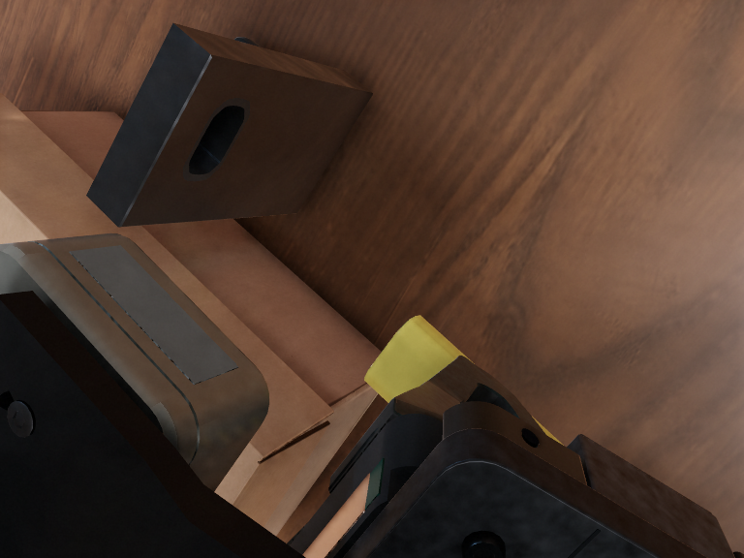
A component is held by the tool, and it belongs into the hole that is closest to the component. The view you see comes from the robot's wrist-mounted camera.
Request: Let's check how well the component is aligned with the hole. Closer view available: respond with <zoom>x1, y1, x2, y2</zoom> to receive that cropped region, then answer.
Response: <zoom>40, 20, 500, 480</zoom>
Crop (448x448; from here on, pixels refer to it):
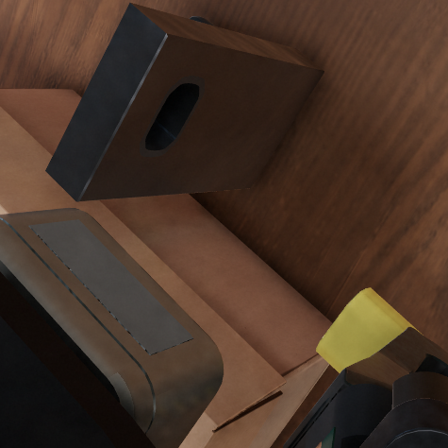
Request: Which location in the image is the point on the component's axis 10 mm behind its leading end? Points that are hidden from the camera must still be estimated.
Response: (368, 342)
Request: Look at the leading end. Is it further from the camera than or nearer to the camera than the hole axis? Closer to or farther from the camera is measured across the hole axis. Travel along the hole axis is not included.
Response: nearer
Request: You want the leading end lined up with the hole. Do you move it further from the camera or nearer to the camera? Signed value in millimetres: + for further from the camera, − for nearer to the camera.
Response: 5.4
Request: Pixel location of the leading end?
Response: (342, 319)
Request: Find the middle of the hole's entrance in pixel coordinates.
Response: (172, 117)
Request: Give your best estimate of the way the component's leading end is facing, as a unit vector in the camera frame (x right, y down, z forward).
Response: [-0.72, -0.64, 0.28]
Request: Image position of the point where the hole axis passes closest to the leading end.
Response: (370, 293)
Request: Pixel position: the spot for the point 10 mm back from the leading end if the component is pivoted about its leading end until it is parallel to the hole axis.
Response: (368, 342)
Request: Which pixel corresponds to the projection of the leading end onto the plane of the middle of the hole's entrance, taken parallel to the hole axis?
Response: (143, 136)
